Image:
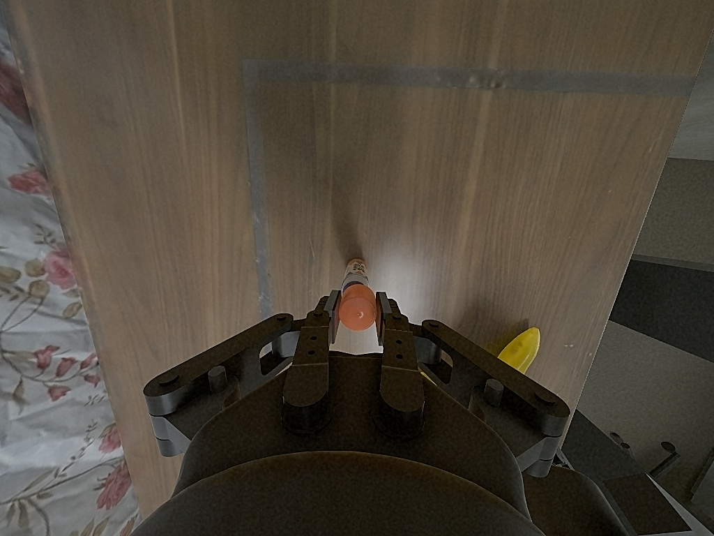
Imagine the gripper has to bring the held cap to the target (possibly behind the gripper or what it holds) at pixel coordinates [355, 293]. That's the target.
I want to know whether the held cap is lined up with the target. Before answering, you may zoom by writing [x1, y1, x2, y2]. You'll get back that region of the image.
[290, 240, 390, 340]
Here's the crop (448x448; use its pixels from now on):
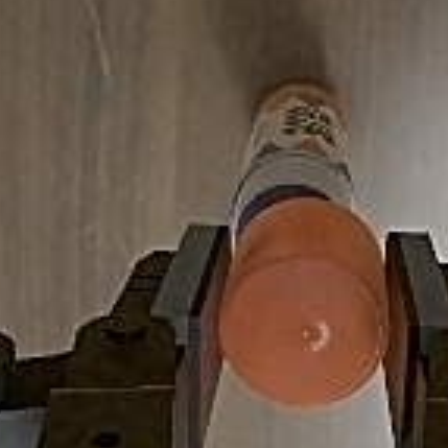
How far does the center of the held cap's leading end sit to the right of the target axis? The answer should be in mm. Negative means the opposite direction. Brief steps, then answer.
Leading end at [307, 270], target at [291, 239]
Gap along the axis ≈ 20.7 mm
Pushed straight on, it lands at [308, 230]
Its miss has a component of 16.5 px to the right
Scale that way ≈ 5.02 px/mm
Offset = 16.5 / 5.02 = 3.3 mm
Final answer: 3.3
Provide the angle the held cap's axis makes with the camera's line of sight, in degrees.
22
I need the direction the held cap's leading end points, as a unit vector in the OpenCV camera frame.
[0.03, -0.23, 0.97]
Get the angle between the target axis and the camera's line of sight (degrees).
20
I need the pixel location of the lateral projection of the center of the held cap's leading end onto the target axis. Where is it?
[288, 279]
